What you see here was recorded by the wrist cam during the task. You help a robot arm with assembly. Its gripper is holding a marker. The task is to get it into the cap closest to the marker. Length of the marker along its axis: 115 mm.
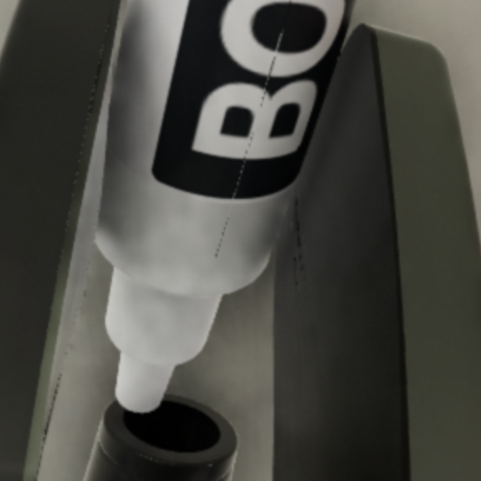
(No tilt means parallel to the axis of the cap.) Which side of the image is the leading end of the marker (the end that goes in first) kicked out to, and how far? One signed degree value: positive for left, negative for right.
2°
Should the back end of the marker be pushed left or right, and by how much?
Left, 2°
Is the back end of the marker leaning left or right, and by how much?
Right, 2°
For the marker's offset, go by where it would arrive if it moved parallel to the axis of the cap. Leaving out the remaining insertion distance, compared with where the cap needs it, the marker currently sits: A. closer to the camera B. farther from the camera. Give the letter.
B
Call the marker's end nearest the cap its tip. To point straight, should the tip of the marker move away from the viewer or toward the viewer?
toward
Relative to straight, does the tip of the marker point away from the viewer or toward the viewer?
away
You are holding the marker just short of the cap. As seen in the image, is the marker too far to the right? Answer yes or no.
No
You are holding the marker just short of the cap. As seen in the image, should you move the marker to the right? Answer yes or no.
Yes
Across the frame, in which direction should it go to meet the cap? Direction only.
right
